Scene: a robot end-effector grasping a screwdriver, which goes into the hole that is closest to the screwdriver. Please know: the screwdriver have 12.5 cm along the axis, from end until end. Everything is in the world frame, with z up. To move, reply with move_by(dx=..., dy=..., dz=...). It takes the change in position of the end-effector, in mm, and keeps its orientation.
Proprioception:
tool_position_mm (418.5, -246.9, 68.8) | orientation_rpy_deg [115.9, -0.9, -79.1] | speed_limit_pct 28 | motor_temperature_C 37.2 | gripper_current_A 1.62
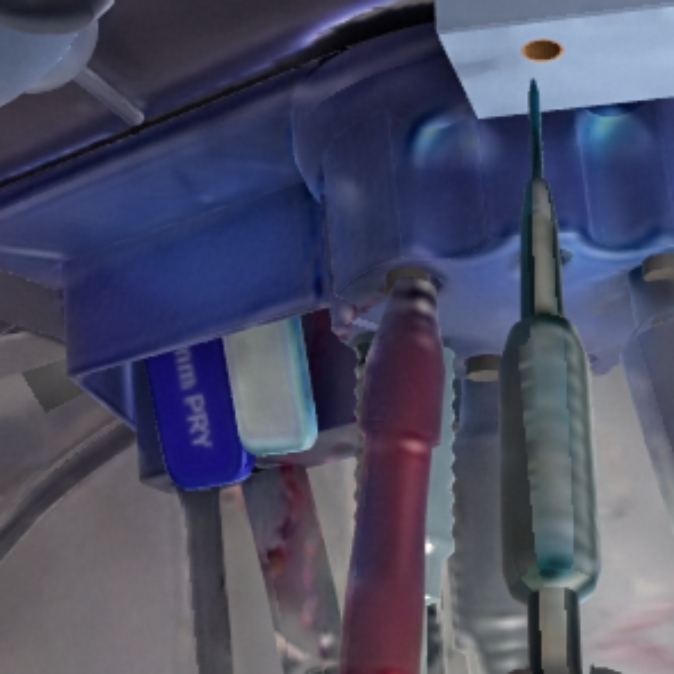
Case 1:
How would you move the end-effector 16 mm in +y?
move_by(dx=0.0, dy=16.0, dz=0.0)
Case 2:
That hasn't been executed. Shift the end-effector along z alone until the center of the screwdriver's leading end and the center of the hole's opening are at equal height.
move_by(dx=0.0, dy=0.0, dz=-4.8)
